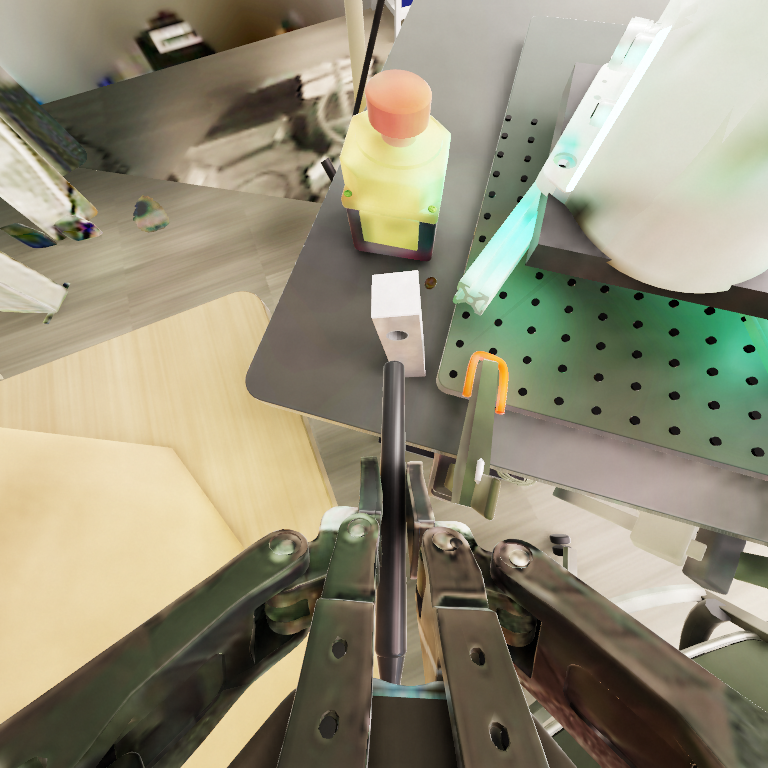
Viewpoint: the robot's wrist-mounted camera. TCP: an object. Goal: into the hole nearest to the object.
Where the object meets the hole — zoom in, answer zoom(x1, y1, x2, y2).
zoom(300, 270, 450, 420)
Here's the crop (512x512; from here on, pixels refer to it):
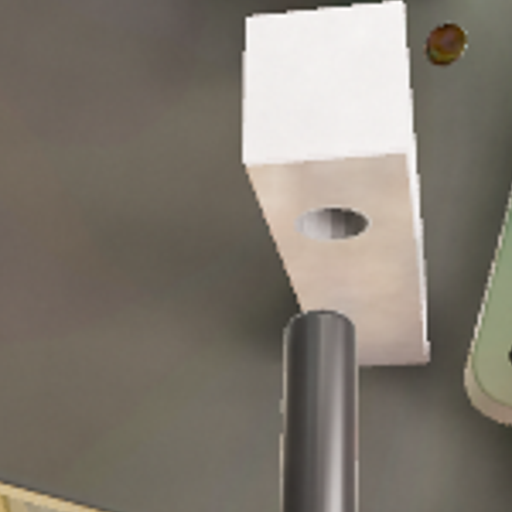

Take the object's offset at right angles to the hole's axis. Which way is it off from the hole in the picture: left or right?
Left

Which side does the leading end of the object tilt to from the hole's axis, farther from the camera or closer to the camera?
farther

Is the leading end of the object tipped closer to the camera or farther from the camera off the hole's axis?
farther

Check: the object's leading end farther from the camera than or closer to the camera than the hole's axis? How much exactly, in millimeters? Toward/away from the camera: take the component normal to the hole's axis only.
closer, 2.5 mm
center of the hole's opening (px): [332, 224]
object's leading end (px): [321, 322]
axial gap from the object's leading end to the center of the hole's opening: 18.2 mm
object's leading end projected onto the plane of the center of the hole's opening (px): [320, 217]
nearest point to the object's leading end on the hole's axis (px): [333, 328]
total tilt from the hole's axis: 12°
